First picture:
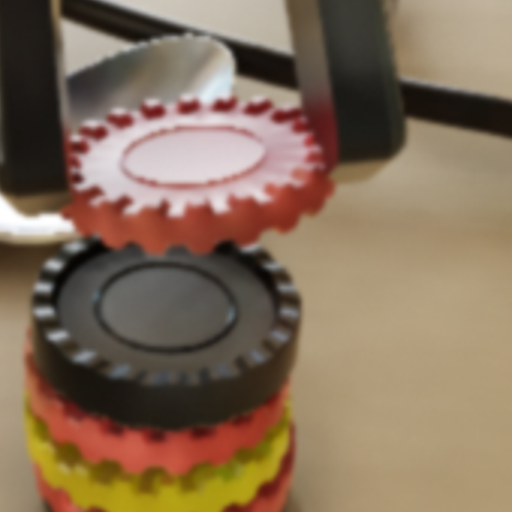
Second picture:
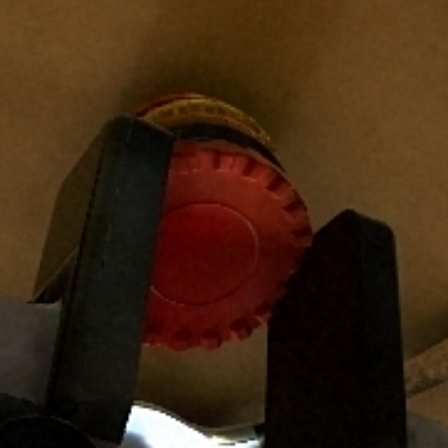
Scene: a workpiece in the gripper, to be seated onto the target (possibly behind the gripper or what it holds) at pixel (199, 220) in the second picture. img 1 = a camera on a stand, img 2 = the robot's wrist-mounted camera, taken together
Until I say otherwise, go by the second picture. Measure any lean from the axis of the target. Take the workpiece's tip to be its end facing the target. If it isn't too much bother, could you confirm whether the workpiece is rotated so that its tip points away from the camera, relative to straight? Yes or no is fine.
No
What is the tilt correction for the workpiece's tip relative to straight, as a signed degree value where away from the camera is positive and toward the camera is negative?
+10°
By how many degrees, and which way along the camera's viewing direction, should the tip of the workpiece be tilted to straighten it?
10° away from the camera
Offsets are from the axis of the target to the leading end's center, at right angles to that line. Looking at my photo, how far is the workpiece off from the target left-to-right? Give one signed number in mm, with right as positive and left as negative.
-1.7 mm
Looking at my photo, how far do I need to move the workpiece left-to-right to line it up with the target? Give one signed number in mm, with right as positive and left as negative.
+1.7 mm
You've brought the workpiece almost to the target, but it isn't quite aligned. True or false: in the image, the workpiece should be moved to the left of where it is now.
False
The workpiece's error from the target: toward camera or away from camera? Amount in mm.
Toward camera, 2.1 mm.
